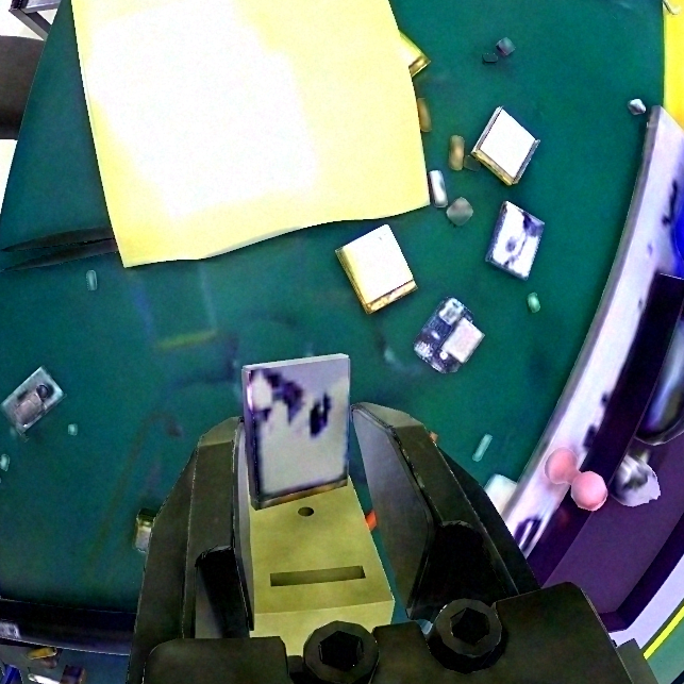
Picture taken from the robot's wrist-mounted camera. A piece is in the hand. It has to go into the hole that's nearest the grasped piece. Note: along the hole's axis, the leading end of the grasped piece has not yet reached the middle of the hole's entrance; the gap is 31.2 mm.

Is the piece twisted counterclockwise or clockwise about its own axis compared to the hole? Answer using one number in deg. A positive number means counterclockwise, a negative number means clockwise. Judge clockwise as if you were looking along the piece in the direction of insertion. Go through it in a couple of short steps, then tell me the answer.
Across its leading end, its midline runs from (253, 507) to (343, 483)
Matched to the hole, that would run from (249, 498) to (351, 491)
So it's rolled about 23° counterclockwise
Final answer: 23

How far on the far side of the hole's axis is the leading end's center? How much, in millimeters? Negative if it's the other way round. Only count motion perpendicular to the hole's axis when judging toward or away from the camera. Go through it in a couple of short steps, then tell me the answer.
Leading end at (300, 495), hole at (317, 576)
Gap along the axis ≈ 31.2 mm
Pushed straight in, it lands at (301, 577)
Its miss has a component of 1.3 px towards the camera
Scale that way ≈ 2.27 px/mm
Offset = 1.3 / 2.27 = 0.6 mm
Final answer: -0.6

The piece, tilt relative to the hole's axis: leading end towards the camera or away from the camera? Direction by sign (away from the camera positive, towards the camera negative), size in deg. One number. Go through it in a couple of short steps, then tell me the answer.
Leading end at (300, 495)
30 mm back along its center line: (298, 385)
If it were straight, that would be at (298, 389)
The difference has a component of 4.7 px away from the camera
At about 1.46 px/mm, that's 4.7 / 1.46 = 3.2 mm
Its rear end leans asin(3.2 / 30) = 6° that way, so its leading end points towards the camera
Final answer: -6

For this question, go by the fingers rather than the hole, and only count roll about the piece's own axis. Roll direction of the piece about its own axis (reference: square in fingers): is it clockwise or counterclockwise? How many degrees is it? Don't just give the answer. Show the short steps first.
Across its leading end, its midline runs from (253, 507) to (343, 483)
Square in the fingers, that would run from (249, 498) to (351, 491)
So it's rolled about 22° counterclockwise
Final answer: Counterclockwise, 22 deg
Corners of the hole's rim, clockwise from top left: (269, 573), (362, 565), (365, 578), (270, 586)
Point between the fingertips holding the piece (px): (298, 417)
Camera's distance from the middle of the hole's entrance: 13.6 cm
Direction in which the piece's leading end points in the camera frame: [0.05, 0.97, 0.25]
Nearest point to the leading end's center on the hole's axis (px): (319, 494)
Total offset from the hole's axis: 5.0 mm
